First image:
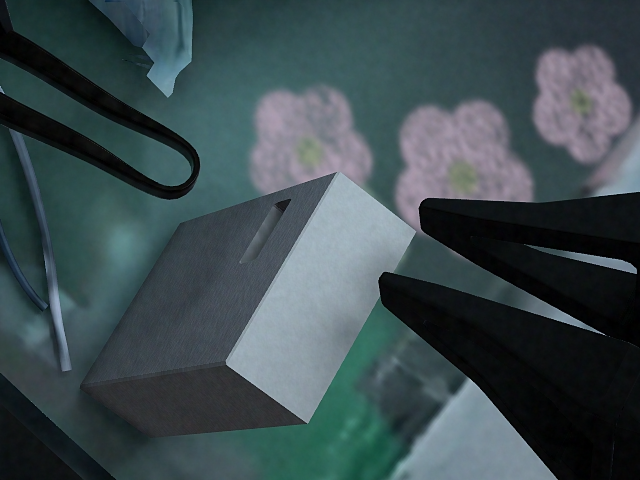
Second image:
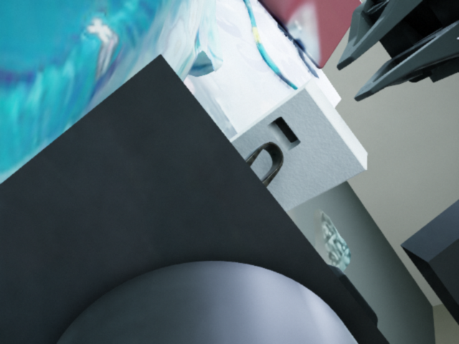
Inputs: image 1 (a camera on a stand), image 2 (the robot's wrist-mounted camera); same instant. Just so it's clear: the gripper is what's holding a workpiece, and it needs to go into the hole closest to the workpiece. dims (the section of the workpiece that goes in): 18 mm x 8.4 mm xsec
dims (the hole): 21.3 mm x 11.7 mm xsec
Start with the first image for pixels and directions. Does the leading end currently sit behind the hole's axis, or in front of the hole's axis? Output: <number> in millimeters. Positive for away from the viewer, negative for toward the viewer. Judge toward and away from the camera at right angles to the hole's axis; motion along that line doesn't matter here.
0.1
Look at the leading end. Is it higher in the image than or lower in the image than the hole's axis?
Lower
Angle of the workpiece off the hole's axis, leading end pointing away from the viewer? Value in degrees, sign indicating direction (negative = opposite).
-18
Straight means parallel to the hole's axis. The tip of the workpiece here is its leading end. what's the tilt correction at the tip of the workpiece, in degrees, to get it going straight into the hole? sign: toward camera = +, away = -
-18°
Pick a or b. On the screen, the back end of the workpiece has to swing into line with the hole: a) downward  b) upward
b
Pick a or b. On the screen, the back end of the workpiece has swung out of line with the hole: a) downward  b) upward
a
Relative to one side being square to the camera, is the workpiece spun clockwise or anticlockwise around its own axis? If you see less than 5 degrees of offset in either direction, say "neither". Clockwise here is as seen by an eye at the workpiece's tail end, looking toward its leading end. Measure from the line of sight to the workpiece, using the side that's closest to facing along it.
Anticlockwise
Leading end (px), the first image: [195, 182]
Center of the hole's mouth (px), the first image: [265, 231]
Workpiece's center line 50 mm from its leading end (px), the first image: [35, 94]
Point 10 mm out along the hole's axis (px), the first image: [237, 210]
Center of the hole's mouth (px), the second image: [283, 134]
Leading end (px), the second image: [274, 149]
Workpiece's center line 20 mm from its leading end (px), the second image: [257, 169]
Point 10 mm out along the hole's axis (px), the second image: [280, 139]
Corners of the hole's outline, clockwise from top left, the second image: [266, 126], [280, 115], [301, 142], [286, 152]
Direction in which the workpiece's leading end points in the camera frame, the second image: [0.54, -0.57, 0.62]
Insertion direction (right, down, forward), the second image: [0.34, -0.42, 0.84]
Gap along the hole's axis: 24.3 mm
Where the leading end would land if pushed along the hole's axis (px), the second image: [283, 135]
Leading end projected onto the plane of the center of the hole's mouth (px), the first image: [263, 233]
